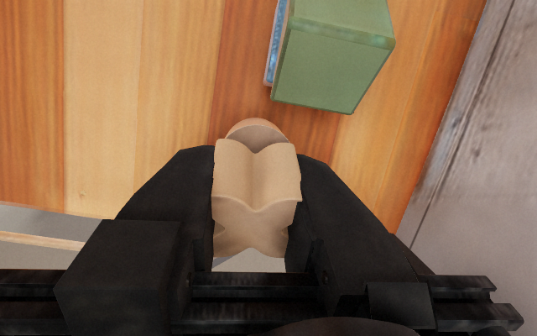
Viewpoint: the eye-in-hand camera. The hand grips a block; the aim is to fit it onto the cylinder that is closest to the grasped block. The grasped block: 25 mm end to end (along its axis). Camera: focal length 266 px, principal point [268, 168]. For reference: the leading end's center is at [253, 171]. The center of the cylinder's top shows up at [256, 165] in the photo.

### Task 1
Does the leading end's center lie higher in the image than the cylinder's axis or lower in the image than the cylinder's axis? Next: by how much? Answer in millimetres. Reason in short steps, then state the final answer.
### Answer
Leading end at [253, 171], cylinder at [256, 165]
Gap along the axis ≈ 5.8 mm
Pushed straight on, it lands at [253, 166]
Its miss has a component of 1.4 px toward the bottom of the picture
Scale that way ≈ 2.72 px/mm
Offset = 1.4 / 2.72 = 0.5 mm
Final answer: 0.5 mm lower
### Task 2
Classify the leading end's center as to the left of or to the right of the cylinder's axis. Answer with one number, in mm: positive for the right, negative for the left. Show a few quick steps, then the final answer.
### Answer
Leading end at [253, 171], cylinder at [256, 165]
Gap along the axis ≈ 5.8 mm
Pushed straight on, it lands at [253, 166]
Its miss has a component of 3.1 px to the left
Scale that way ≈ 2.82 px/mm
Offset = 3.1 / 2.82 = 1.1 mm
Final answer: -1.1
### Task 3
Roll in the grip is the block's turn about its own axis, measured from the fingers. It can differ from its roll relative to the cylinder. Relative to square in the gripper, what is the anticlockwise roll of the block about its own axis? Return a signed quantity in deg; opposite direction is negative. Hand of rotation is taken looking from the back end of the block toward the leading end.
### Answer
0
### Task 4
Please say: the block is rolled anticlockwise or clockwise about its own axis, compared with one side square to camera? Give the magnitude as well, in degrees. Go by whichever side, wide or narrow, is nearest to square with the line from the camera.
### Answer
4° clockwise
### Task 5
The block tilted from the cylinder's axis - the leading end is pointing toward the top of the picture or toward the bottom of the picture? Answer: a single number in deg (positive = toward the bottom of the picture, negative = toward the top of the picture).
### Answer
-22
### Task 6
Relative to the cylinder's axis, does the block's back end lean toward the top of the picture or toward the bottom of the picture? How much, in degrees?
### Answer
22° down
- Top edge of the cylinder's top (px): [255, 124]
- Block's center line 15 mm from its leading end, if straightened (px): [253, 185]
